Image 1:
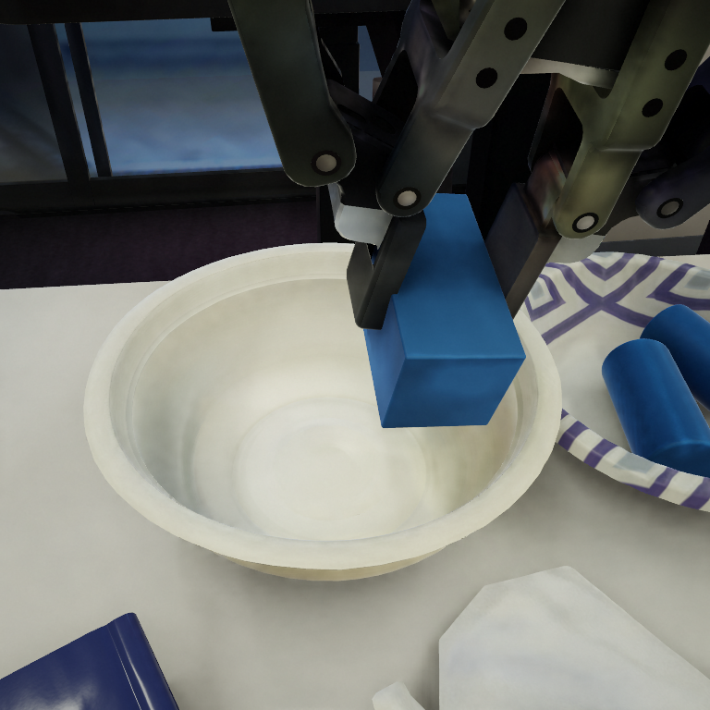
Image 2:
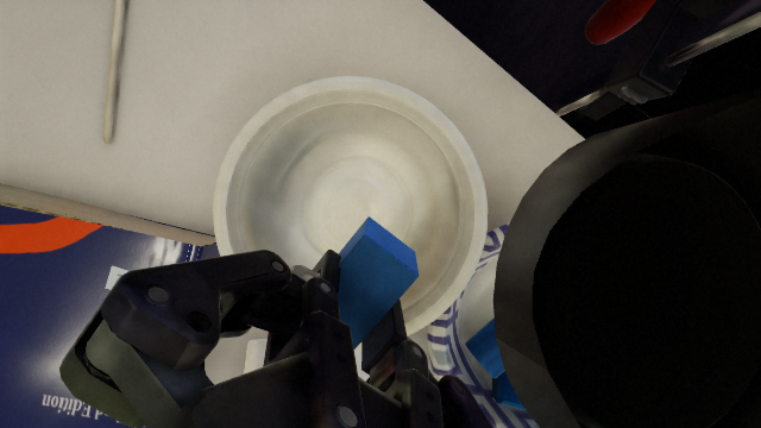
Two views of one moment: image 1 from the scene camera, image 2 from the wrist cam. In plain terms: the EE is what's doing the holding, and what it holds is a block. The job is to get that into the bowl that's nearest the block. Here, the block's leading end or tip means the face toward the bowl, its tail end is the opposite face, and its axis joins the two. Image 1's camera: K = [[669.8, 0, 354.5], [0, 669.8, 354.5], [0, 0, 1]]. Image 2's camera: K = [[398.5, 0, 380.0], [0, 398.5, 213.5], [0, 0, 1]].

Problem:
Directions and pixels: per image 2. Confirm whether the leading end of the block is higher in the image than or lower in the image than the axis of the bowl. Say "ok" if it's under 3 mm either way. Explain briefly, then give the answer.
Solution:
Leading end at [355, 278], bowl at [350, 213]
Gap along the axis ≈ 25.5 mm
Pushed straight in, it lands at [357, 270]
Its miss has a component of 56.5 px toward the bottom of the picture
Scale that way ≈ 1.76 px/mm
Offset = 56.5 / 1.76 = 32.1 mm
So: lower
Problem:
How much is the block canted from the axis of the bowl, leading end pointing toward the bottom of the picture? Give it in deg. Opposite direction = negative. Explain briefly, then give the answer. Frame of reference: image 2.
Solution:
Leading end at [355, 278]
20 mm back along its center line: [351, 296]
If it were straight, that would be at [353, 286]
The difference has a component of 9.9 px toward the bottom of the picture
At about 2.19 px/mm, that's 9.9 / 2.19 = 4.5 mm
Its tail end leans asin(4.5 / 20) = 13° that way, so its leading end points toward the top of the picture
So: -13
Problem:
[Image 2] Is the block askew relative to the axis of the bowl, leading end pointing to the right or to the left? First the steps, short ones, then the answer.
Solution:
Leading end at [355, 278]
20 mm back along its center line: [351, 296]
If it were straight, that would be at [353, 286]
The difference has a component of 1.8 px to the left
At about 2.2 px/mm, that's 1.8 / 2.2 = 0.8 mm
Its tail end leans asin(0.8 / 20) = 2° that way, so its leading end points to the right
So: right
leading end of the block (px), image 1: [414, 340]
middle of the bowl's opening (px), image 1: [325, 362]
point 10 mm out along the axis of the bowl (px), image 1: [325, 339]
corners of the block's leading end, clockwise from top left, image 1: [351, 266], [440, 268], [487, 426], [381, 429]
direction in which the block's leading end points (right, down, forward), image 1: [-0.16, 0.62, 0.77]
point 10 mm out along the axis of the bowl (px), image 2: [349, 214]
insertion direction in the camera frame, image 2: [-0.01, -0.02, 1.00]
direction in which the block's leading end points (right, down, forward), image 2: [0.03, -0.25, 0.97]
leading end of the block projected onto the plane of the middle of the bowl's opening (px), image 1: [407, 403]
